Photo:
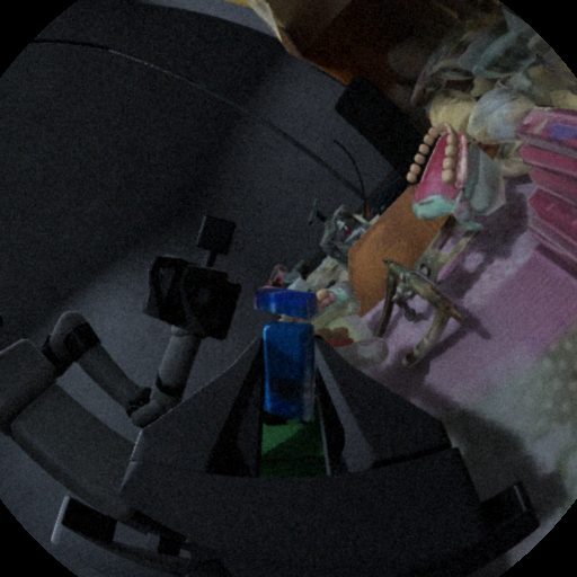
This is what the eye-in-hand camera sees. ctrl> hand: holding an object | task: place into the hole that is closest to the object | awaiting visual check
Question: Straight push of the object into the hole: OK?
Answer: No. Roll the object 27° anticlockwise, as seen from its rear end. Then slide it straight in.
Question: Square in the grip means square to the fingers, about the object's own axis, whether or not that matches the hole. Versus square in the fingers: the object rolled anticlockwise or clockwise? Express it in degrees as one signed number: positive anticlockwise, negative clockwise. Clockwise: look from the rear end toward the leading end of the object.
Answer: -19
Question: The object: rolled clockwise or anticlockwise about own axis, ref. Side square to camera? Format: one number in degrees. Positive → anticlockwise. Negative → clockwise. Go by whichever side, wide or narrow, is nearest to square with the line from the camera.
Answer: -17
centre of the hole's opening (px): [288, 416]
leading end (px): [289, 413]
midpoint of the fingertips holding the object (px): [288, 346]
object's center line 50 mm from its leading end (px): [292, 329]
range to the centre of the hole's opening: 13.8 cm
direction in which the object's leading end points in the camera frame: [-0.03, 0.97, 0.25]
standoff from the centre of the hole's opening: 2 mm
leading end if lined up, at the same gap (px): [288, 413]
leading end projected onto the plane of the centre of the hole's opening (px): [289, 416]
